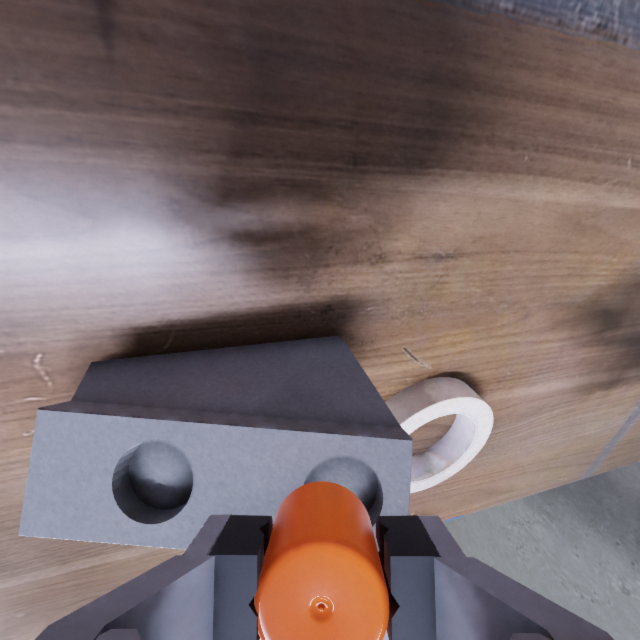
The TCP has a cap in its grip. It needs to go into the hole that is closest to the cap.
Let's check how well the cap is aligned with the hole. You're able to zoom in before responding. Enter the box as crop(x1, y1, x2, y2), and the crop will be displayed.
crop(150, 320, 450, 620)
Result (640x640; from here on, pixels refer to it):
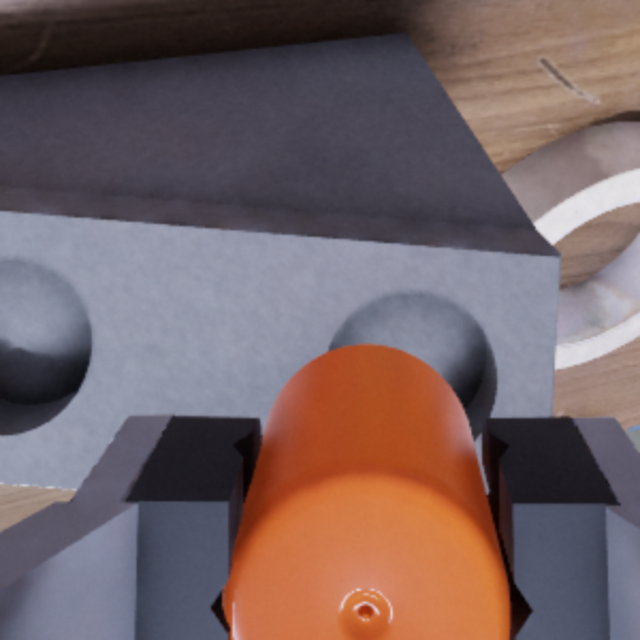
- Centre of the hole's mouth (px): [410, 378]
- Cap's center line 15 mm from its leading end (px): [366, 541]
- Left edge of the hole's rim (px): [323, 387]
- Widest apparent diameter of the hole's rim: 181 px
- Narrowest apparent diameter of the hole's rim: 173 px
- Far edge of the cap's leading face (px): [377, 562]
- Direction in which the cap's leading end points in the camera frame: [0.01, 0.07, 1.00]
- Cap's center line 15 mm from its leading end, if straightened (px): [369, 539]
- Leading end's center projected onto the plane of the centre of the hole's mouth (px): [365, 335]
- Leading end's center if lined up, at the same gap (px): [431, 514]
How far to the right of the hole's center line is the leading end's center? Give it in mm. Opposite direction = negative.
-7
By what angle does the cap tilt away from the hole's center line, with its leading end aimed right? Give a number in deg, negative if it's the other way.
1
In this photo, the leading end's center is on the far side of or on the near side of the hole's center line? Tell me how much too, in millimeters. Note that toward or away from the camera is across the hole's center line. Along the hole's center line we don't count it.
8 mm to the near side
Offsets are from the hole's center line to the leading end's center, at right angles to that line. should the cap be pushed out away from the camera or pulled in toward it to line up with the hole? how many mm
pushed out away from the camera, 8 mm
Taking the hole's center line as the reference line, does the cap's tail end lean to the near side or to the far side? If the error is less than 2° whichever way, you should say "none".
none
